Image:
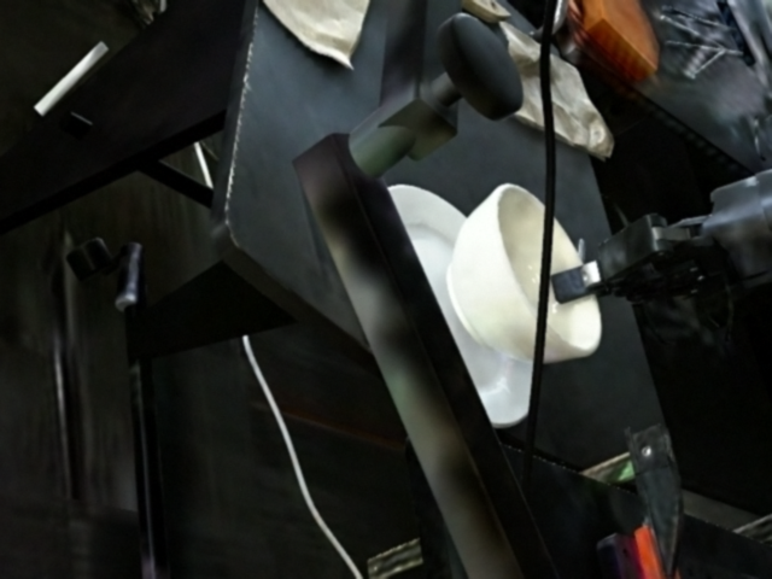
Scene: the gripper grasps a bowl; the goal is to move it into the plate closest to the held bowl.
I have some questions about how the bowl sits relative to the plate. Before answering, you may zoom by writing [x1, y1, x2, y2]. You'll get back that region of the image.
[210, 70, 670, 530]
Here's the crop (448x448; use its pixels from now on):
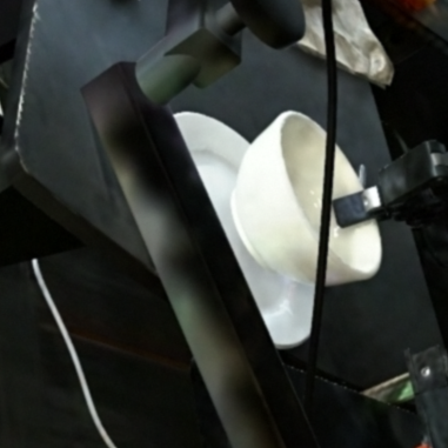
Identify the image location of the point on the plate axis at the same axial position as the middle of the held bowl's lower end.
(252, 220)
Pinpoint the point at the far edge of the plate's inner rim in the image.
(290, 199)
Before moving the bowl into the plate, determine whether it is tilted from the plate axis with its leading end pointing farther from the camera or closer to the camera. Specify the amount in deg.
4° closer
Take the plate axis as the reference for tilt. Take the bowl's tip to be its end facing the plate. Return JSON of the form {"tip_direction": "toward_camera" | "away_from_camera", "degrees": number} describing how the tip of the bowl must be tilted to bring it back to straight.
{"tip_direction": "away_from_camera", "degrees": 4}
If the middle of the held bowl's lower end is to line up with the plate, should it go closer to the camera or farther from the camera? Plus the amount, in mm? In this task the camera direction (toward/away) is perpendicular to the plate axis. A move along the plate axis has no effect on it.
2 mm closer
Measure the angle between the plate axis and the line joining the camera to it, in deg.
61
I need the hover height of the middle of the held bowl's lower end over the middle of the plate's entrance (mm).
10
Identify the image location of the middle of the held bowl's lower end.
(259, 230)
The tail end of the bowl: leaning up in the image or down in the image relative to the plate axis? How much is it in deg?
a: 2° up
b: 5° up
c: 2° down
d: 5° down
c
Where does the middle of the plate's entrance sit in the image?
(241, 226)
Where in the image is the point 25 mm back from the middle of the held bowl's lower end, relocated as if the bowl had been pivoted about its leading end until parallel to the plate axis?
(286, 215)
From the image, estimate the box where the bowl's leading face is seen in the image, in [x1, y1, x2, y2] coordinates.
[230, 186, 288, 275]
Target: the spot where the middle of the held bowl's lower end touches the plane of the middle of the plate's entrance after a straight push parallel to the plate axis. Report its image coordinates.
(249, 236)
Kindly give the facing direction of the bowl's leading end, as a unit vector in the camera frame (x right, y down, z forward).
[-0.78, 0.43, 0.45]
